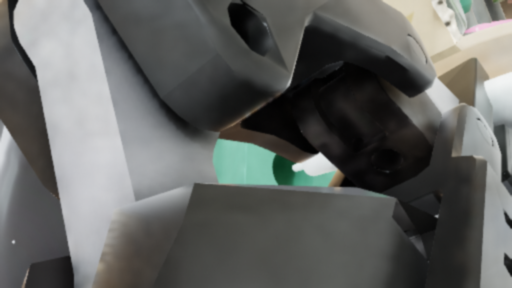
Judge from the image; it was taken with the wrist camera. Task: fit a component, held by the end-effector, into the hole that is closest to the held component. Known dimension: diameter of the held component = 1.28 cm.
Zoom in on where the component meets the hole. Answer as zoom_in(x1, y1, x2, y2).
zoom_in(220, 130, 330, 240)
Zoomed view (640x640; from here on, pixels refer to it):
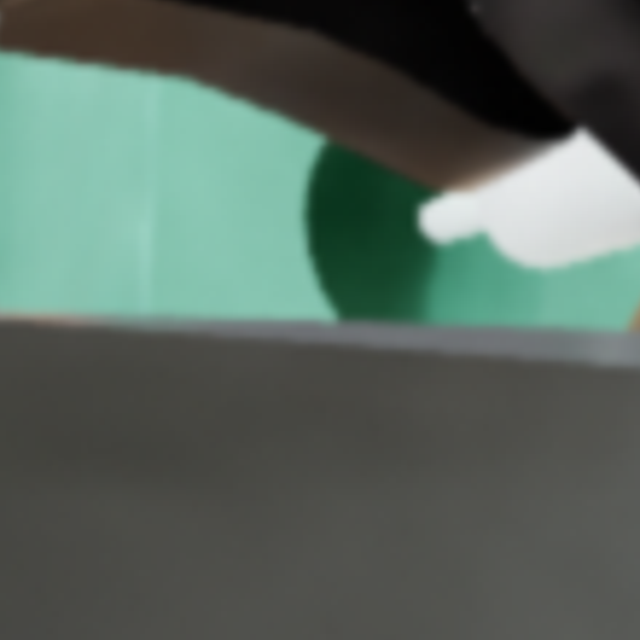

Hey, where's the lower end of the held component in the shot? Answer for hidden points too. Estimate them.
(428, 224)

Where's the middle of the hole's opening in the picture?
(427, 238)

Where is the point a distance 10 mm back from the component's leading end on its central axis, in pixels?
(534, 192)

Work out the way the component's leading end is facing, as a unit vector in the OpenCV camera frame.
[-0.51, 0.21, 0.83]

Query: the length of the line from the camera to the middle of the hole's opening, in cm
19.5 cm

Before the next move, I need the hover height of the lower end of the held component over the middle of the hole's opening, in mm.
5.4 mm

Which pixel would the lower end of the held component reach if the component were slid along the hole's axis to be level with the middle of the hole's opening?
(374, 248)

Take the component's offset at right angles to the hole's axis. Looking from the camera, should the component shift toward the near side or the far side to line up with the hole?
Far side
